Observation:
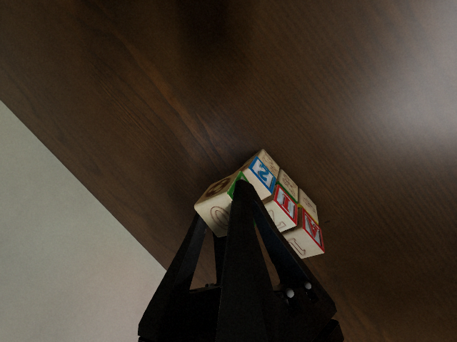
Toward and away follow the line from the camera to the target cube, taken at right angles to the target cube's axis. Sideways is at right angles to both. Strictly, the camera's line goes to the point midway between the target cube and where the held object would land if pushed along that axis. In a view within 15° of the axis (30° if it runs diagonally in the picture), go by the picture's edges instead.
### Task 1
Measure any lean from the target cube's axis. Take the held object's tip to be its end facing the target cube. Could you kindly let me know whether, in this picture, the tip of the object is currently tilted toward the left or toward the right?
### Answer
The tip is tilted toward the left.
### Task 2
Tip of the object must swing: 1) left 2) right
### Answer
2
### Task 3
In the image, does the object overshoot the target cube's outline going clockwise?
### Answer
Yes.
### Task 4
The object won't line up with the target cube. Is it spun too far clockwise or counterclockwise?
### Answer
It's spun 10° too far clockwise.
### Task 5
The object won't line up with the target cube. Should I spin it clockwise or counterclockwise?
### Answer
Spin it 10° counterclockwise.
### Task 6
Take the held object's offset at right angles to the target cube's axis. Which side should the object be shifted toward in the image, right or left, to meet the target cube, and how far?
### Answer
Right, 6.8 mm
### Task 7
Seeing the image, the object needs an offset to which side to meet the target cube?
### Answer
The right
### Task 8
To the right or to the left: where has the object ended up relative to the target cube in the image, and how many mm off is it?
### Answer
To the left, 6.8 mm
